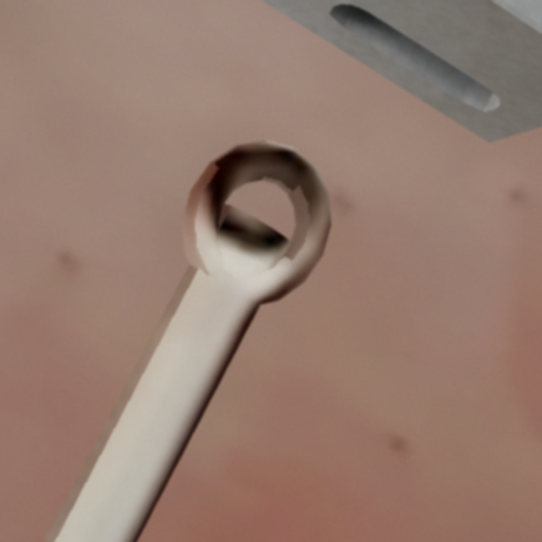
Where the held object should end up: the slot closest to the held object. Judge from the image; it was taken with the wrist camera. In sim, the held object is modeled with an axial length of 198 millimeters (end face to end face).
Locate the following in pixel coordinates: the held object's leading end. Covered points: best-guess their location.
(296, 148)

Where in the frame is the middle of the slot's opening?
(416, 58)

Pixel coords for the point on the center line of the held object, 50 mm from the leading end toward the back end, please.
(162, 399)

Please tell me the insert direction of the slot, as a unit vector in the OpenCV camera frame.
[0.47, -0.88, 0.06]

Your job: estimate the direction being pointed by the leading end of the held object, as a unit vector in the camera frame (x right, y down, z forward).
[0.47, -0.88, 0.05]

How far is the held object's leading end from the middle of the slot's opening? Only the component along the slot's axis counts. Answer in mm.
13 mm

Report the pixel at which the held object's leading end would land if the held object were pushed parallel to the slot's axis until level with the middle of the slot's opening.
(328, 86)

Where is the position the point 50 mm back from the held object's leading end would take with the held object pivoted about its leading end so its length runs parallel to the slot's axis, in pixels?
(163, 399)

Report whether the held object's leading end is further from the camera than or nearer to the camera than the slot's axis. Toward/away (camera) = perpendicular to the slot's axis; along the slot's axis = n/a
further

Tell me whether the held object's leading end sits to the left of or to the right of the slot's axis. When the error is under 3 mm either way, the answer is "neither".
left

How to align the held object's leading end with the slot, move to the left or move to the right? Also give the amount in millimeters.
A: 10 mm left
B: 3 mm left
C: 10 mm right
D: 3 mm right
C

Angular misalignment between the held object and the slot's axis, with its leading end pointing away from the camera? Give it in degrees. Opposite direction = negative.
-1

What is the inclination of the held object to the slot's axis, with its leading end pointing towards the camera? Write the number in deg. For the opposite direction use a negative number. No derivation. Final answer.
1
